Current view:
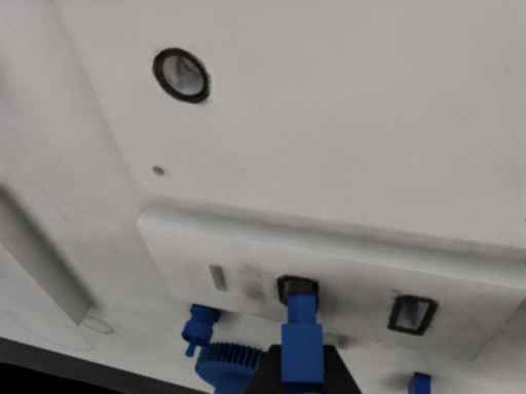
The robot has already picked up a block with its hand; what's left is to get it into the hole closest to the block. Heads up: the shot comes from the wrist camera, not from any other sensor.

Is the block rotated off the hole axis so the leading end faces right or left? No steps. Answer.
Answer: left

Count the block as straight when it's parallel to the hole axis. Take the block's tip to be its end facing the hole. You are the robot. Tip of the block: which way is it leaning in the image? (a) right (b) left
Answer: b
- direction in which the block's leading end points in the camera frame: [0.04, -0.83, 0.56]
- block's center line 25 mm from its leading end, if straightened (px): [284, 376]
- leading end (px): [301, 300]
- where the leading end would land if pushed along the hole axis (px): [303, 291]

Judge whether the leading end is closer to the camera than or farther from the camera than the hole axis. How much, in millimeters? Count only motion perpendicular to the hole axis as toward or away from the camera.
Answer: closer, 2.3 mm
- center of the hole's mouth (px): [298, 294]

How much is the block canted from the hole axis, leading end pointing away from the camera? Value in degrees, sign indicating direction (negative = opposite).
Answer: -8

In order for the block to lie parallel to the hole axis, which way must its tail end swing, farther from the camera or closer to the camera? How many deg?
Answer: closer, 8°
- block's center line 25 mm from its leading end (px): [302, 382]
